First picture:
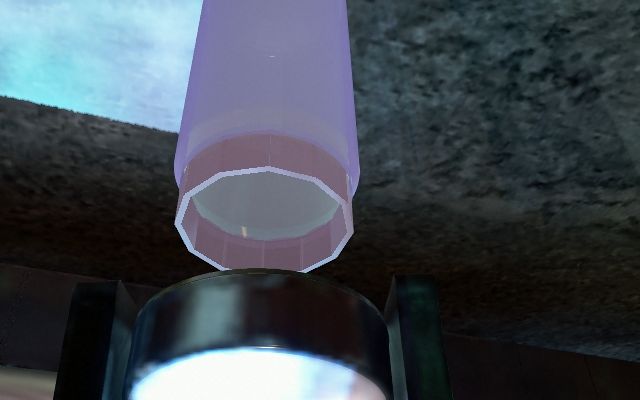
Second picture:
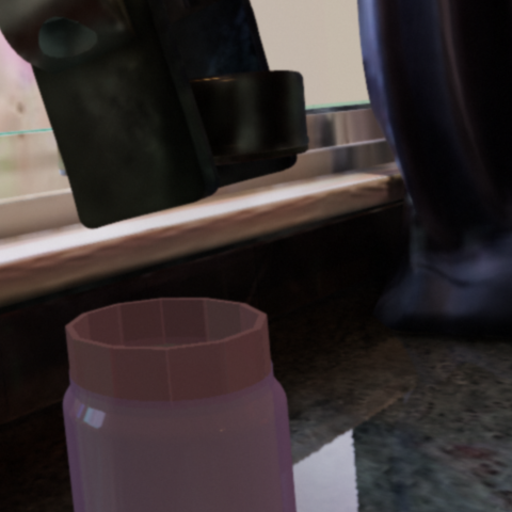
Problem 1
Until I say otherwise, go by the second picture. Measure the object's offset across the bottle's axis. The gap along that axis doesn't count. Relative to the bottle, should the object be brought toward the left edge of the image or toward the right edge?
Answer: It should be brought toward the left edge.
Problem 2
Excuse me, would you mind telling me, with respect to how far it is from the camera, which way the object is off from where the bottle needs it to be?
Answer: Too near the camera
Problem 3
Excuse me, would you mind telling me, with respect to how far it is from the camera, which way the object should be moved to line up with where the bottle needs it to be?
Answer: Farther from the camera
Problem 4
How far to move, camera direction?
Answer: 3.6 mm away from the camera.
